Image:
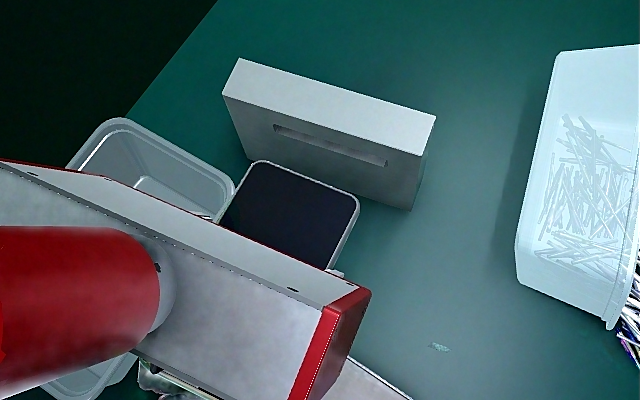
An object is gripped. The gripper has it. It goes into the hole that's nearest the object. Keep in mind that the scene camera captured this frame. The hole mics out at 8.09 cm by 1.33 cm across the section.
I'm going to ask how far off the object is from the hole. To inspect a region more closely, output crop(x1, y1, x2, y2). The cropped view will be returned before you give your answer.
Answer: crop(140, 0, 520, 380)
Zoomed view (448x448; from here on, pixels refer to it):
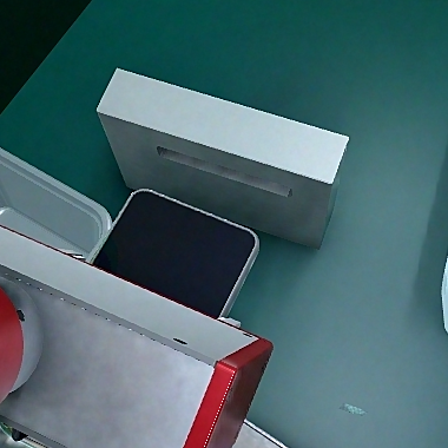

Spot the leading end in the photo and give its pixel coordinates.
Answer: [199, 211]

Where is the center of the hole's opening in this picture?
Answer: [223, 171]

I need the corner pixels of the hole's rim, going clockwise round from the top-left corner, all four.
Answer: [155, 145], [292, 188], [291, 198], [158, 156]

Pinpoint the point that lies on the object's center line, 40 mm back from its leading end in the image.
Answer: [166, 271]

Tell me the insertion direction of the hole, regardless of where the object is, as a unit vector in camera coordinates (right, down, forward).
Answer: [0.36, -0.88, 0.32]

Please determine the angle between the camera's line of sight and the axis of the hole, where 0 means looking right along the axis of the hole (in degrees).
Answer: 66 degrees

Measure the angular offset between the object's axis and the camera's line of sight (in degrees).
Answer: 64 degrees

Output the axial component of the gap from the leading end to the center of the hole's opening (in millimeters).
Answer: 28.0 mm

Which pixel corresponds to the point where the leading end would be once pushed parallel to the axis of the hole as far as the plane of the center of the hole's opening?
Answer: [217, 168]

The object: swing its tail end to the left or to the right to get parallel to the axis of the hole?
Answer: Right

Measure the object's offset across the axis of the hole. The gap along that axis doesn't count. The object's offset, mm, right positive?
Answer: -3.6 mm

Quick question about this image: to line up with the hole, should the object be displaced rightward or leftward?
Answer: It should be displaced rightward.

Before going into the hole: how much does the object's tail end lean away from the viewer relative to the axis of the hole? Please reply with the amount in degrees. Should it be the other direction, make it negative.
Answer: -6

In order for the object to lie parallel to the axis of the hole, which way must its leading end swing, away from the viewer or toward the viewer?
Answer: Toward

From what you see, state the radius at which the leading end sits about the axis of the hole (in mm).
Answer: 3.9 mm
